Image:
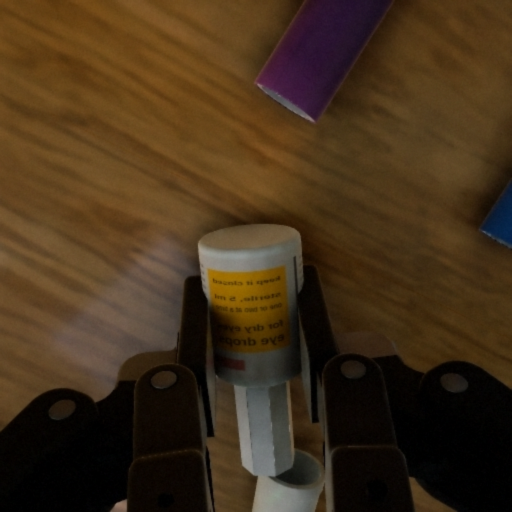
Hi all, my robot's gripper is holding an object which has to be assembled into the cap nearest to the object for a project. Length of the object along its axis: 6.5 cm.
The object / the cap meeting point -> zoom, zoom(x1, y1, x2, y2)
zoom(150, 222, 440, 512)
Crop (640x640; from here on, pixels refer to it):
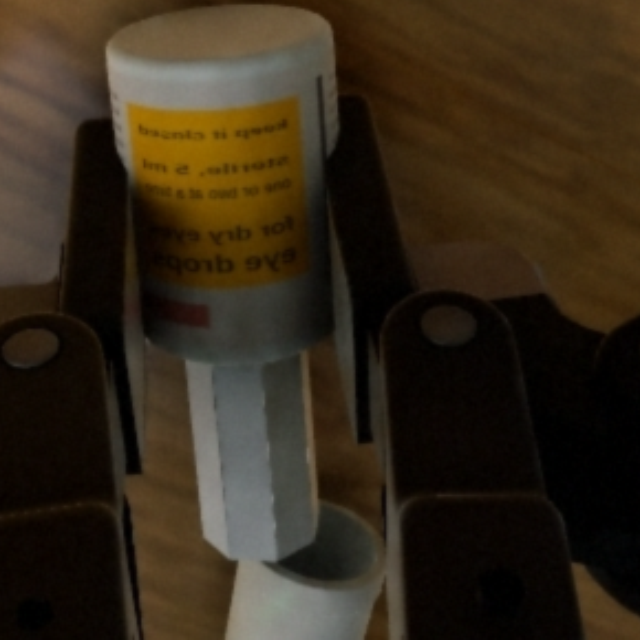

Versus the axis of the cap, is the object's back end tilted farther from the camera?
No

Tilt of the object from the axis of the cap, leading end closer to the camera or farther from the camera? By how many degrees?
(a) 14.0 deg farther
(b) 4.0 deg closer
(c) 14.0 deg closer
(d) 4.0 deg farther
d

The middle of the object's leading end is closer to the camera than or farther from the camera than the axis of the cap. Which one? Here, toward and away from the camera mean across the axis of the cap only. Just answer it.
Closer

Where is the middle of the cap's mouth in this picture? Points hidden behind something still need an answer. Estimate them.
(315, 539)

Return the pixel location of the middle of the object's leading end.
(261, 524)

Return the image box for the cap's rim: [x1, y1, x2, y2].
[254, 502, 377, 580]

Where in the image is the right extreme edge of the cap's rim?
(377, 556)

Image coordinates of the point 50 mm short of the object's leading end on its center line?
(229, 153)

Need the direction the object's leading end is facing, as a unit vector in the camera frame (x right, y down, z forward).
[0.08, 0.95, 0.29]

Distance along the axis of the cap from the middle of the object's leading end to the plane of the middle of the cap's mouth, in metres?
0.0045 m

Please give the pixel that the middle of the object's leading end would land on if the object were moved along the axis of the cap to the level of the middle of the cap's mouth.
(255, 554)
